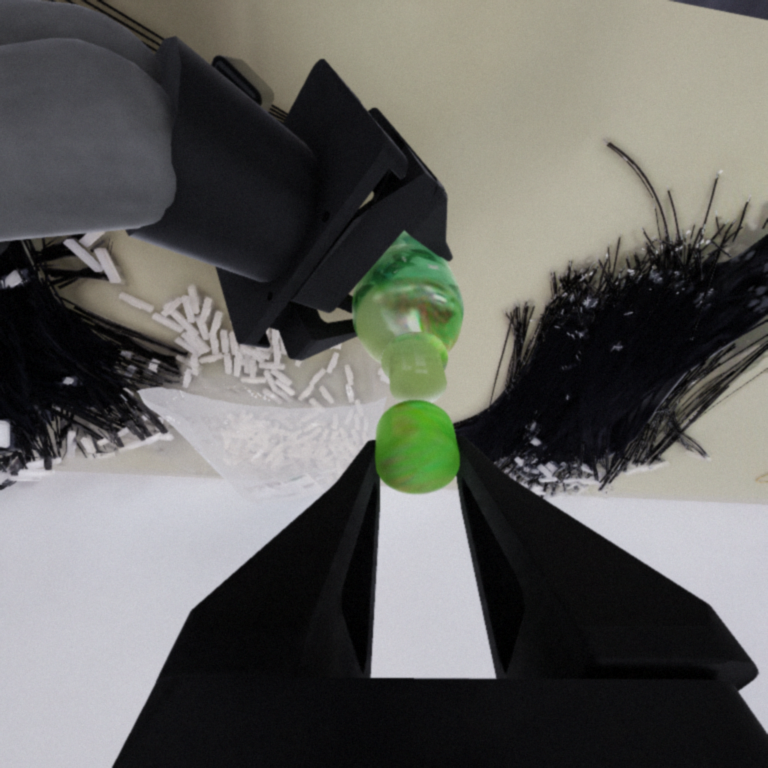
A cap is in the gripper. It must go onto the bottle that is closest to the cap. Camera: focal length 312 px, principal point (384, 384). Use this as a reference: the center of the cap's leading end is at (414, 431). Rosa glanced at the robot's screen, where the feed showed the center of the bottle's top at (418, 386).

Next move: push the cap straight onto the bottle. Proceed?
Not yet. Tilt the cap's tail end 12° away from the camera, pivoting on its leading end. Move the cap 4 mm right and 6 mm toward the camera. Then slide it straight on.
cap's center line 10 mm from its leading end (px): (415, 448)
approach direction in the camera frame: [-0.01, -0.67, 0.75]
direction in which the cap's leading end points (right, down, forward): [0.03, -0.50, 0.87]
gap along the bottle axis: 19 mm
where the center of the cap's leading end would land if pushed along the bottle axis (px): (410, 397)
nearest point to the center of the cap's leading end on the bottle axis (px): (422, 420)
